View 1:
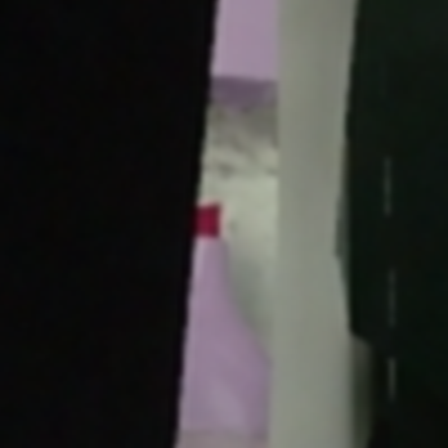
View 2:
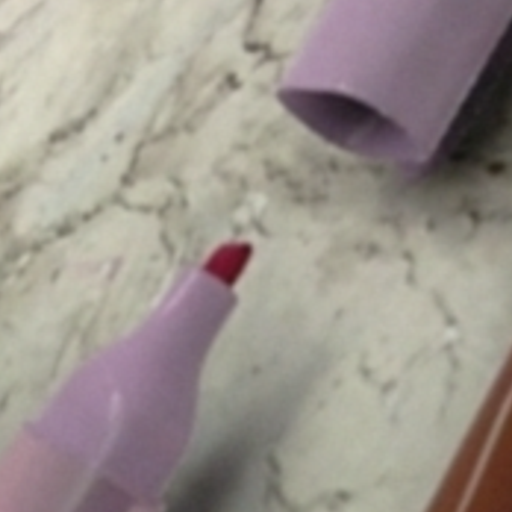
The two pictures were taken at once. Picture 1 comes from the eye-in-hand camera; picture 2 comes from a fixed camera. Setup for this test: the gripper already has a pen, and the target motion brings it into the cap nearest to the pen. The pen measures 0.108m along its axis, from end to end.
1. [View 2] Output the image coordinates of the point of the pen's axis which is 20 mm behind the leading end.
(146, 386)

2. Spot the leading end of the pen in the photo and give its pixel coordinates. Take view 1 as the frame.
(207, 201)

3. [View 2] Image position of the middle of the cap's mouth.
(350, 125)

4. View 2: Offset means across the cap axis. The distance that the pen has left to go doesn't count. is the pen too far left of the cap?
yes

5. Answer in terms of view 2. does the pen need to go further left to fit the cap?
no

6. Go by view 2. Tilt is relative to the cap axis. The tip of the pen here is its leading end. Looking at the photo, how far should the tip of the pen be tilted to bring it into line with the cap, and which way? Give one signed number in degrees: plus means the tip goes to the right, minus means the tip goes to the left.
-2.9°

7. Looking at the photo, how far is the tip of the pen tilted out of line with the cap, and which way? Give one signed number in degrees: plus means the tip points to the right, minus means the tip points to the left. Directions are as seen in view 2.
2.9°

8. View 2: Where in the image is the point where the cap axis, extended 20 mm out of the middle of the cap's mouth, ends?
(262, 273)

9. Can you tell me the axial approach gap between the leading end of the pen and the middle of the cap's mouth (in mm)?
17.5

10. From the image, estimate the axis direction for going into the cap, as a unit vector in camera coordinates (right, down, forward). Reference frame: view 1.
[0.07, -0.93, 0.35]

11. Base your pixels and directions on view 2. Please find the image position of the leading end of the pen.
(242, 241)

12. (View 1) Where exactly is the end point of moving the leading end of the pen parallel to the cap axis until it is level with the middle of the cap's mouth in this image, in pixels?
(216, 85)

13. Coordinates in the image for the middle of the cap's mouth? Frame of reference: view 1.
(243, 91)

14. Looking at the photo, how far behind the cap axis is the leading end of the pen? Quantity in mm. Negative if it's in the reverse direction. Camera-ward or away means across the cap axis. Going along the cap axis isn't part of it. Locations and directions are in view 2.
3.0

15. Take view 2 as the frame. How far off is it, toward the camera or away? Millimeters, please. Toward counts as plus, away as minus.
-3.0 mm

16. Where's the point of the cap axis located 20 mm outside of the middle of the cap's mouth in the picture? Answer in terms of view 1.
(235, 223)

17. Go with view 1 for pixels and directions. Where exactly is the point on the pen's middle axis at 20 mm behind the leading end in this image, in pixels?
(197, 344)

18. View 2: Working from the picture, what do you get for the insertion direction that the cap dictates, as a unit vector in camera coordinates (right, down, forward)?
[0.49, -0.87, 0.11]

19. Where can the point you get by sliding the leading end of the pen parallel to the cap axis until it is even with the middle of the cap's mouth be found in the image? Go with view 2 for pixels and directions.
(318, 114)

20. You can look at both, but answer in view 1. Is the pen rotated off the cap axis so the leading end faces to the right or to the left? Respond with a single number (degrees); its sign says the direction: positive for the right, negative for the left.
0.0

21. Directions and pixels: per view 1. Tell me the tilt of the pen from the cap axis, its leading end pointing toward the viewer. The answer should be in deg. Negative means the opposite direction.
-3.1
